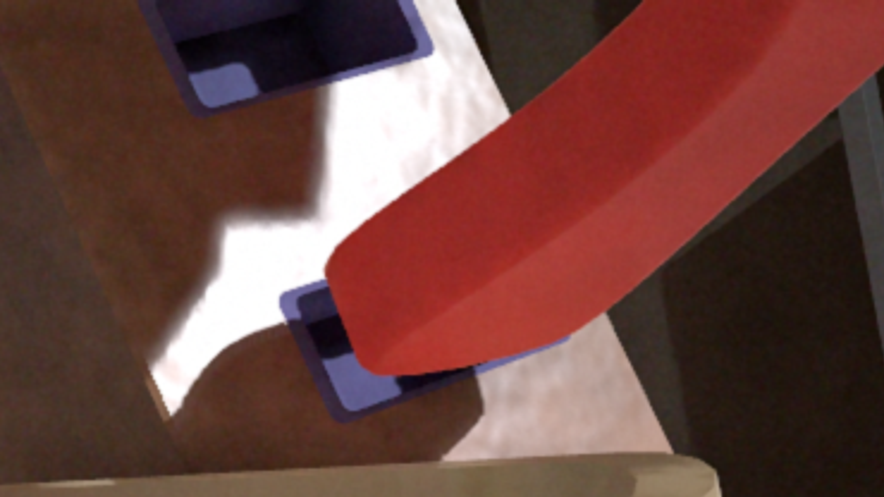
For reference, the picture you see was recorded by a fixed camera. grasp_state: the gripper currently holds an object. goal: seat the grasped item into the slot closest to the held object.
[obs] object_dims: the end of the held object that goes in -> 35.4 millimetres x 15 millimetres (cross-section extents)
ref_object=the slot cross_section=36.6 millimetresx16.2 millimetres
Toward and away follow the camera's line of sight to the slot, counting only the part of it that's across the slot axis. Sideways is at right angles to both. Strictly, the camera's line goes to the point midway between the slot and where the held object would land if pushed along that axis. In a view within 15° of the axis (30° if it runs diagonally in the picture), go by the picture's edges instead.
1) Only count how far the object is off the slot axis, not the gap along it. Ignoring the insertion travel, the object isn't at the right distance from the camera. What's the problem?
It's too close to the camera.
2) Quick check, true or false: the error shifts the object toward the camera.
True
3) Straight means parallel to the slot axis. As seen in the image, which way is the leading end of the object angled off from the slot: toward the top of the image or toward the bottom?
bottom
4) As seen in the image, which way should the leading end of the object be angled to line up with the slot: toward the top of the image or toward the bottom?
top
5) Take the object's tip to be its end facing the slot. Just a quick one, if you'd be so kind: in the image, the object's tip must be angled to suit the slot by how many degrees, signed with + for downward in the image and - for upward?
-5°
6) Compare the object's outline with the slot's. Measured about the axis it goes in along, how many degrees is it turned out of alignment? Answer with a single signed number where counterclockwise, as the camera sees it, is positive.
-8 degrees
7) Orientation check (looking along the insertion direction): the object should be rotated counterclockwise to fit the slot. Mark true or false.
True
